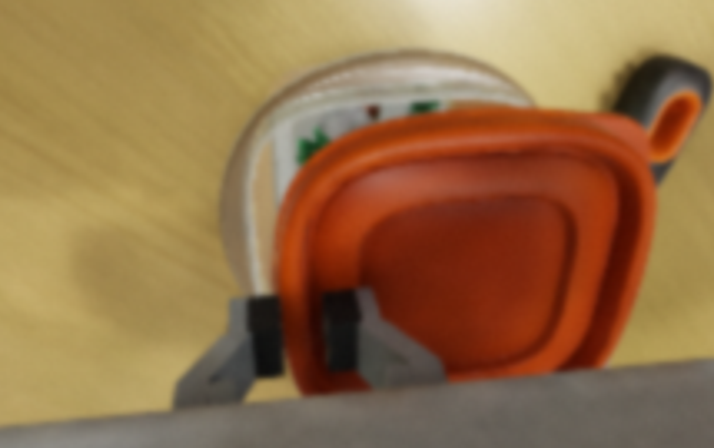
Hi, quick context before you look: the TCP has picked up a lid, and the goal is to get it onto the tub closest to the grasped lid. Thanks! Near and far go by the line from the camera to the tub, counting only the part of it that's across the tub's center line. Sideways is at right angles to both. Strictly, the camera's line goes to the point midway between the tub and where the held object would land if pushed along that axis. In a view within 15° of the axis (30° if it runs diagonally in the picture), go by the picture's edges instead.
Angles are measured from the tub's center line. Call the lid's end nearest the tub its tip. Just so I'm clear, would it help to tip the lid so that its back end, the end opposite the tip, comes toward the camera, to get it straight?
No
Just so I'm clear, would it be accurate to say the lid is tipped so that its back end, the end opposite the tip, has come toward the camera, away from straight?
Yes
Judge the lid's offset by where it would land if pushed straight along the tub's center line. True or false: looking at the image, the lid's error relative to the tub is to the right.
True
